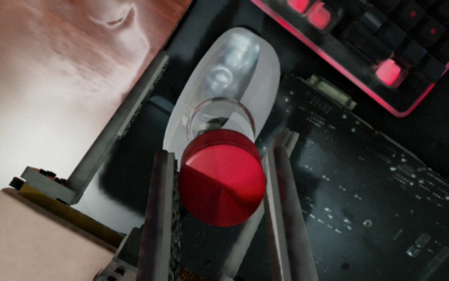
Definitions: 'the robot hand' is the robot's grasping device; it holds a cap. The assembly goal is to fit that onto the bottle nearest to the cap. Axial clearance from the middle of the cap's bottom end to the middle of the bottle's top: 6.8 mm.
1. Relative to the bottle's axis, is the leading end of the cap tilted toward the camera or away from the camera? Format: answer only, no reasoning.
toward
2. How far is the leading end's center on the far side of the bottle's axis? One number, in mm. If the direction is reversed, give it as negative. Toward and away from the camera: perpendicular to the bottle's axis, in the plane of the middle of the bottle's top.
8.3
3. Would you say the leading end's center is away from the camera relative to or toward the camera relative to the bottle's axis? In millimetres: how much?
away, 8.3 mm
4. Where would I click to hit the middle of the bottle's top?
[221, 141]
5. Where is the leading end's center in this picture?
[221, 168]
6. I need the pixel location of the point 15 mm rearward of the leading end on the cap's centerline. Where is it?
[222, 184]
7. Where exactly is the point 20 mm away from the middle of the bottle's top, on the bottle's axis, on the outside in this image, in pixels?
[222, 156]
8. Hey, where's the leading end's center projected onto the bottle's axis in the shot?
[221, 146]
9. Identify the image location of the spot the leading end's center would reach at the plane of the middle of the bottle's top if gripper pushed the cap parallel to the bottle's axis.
[221, 162]
